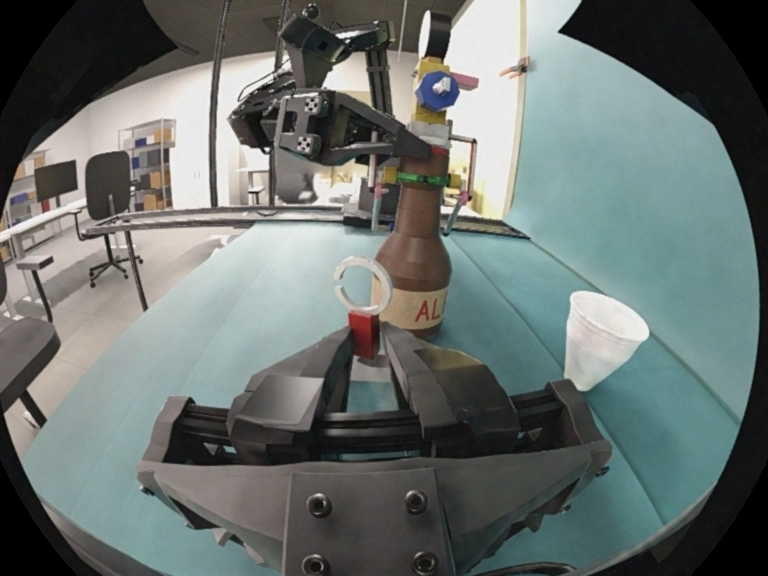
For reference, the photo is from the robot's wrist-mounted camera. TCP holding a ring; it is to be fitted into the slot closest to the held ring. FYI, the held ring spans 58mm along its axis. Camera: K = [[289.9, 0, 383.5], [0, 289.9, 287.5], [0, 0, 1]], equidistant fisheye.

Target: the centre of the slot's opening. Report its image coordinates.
(381, 360)

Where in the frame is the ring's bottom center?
(366, 353)

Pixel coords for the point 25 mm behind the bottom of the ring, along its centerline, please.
(363, 315)

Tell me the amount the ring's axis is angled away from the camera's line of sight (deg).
51.3

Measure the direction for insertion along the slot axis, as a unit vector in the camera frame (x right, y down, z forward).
[-0.07, 0.90, 0.43]

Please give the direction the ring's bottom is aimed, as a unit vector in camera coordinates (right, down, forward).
[0.02, 0.90, 0.44]

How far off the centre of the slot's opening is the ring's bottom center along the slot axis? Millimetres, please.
8 mm

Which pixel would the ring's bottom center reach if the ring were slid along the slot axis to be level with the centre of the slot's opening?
(365, 363)

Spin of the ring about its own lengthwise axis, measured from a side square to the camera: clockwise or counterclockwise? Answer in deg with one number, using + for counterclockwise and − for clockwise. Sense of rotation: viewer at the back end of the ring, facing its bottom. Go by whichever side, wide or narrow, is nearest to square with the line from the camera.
-27.8

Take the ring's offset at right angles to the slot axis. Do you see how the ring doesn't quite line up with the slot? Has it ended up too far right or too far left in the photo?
It's ended up too far left.

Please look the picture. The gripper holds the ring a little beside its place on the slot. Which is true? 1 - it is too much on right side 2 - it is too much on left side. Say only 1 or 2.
2

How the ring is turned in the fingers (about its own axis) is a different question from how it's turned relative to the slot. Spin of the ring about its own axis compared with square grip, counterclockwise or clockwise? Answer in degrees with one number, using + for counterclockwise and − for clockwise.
-26.2

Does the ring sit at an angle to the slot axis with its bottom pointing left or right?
right

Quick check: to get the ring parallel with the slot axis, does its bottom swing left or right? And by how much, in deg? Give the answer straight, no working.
5.2° left

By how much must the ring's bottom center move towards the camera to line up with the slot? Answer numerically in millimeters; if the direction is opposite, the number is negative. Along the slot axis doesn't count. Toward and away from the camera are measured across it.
-3

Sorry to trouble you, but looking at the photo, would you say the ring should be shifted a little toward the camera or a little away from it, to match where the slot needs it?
away
